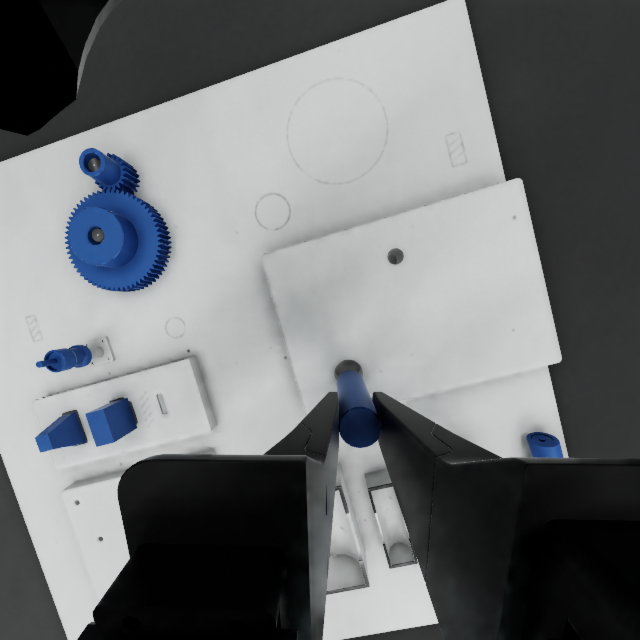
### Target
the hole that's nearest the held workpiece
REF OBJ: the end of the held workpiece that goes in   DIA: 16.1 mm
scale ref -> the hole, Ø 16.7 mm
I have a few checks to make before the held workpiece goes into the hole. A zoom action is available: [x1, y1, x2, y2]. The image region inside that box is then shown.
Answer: [310, 330, 420, 440]
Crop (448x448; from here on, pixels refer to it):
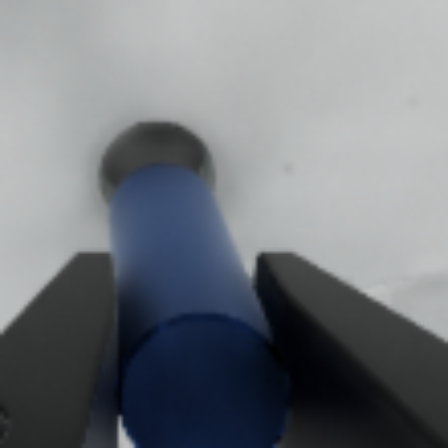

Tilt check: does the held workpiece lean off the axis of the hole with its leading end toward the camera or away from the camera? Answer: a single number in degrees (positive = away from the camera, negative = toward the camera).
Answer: 0
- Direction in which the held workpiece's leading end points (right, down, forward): [0.05, -0.06, 1.00]
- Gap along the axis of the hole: 2 mm

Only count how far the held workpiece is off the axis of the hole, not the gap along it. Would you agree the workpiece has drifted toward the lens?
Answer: No

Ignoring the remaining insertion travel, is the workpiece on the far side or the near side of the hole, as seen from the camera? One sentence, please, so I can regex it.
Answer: It is on the far side.
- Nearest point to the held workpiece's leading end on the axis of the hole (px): (158, 183)
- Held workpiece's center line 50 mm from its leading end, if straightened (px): (203, 401)
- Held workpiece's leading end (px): (163, 215)
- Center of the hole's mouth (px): (157, 177)
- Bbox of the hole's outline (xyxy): [100, 121, 215, 233]
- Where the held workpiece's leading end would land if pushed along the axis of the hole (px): (162, 210)
